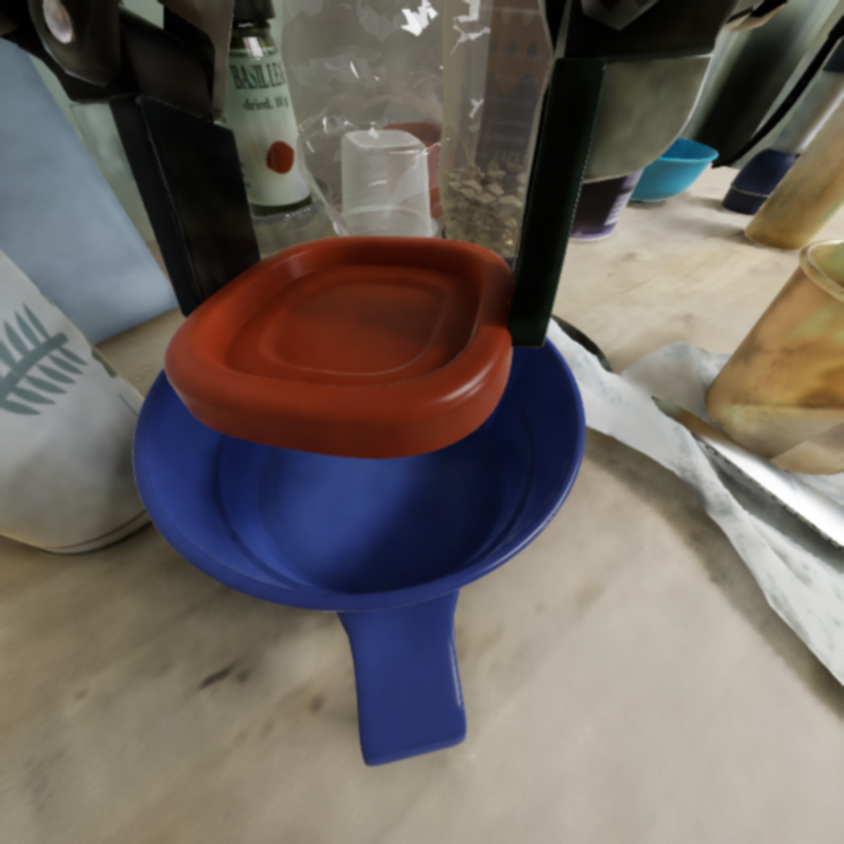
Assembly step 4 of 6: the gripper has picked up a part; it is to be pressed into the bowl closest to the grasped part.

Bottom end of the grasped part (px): [362, 332]
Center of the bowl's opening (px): [373, 372]
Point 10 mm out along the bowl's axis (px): [369, 340]
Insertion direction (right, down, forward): [-0.04, 0.62, 0.78]
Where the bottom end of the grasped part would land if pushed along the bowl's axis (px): [367, 369]
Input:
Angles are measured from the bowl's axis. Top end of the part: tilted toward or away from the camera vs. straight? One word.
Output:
away
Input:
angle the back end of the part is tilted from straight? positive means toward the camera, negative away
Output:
-3°
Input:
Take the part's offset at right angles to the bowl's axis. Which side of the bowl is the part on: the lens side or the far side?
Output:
the far side
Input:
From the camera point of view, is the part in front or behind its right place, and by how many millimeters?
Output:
Behind, 1.4 mm
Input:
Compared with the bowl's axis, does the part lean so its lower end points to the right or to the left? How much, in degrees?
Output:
Right, 5°
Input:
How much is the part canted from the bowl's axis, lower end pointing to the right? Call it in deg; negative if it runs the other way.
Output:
5
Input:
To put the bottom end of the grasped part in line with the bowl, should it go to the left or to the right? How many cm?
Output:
Right, 0.14 cm
